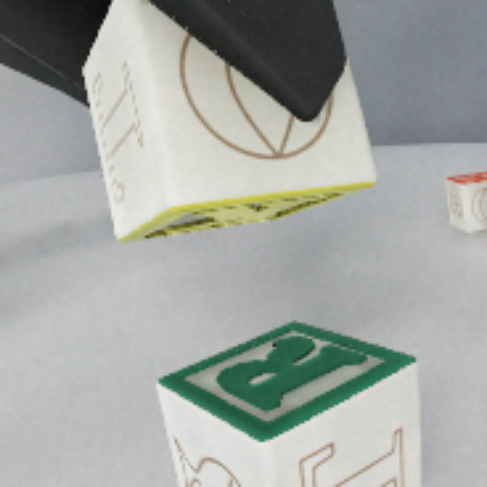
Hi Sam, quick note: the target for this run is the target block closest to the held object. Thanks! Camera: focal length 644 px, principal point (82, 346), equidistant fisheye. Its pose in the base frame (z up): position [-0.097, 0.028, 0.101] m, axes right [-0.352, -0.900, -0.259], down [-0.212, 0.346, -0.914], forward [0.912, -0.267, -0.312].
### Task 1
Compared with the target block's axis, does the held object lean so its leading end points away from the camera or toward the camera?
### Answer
Toward
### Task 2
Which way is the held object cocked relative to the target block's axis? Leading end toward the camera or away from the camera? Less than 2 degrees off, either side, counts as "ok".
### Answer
Toward
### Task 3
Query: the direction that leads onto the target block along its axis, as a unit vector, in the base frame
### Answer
[0.00, 0.00, -1.00]
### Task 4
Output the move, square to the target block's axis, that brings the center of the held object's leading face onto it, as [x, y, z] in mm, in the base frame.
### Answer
[-1.9, -1.2, 0.0]
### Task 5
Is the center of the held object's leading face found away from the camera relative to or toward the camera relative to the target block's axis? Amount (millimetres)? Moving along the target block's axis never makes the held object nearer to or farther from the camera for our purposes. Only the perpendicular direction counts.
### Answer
Away, 1.0 mm
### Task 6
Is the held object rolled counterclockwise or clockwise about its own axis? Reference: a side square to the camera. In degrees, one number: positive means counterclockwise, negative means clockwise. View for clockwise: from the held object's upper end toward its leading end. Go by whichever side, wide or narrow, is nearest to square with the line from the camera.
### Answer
25
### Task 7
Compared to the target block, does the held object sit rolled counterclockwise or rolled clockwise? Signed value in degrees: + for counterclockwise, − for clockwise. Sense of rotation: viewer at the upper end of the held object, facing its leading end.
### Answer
-8
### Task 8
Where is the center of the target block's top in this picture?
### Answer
(281, 367)
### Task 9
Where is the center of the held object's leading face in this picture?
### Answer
(239, 216)
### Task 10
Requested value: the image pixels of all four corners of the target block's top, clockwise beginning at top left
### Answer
(151, 378), (294, 317), (421, 355), (261, 441)
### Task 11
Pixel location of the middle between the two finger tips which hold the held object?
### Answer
(266, 127)
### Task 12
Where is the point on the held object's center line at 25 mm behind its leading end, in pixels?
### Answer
(201, 52)
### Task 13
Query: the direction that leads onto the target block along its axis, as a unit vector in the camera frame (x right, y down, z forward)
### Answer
[0.26, 0.91, 0.31]
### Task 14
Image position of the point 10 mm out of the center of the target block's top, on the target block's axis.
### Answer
(271, 305)
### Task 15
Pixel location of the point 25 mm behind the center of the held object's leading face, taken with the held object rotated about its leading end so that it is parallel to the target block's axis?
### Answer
(197, 43)
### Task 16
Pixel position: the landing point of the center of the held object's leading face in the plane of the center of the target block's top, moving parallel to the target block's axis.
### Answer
(267, 367)
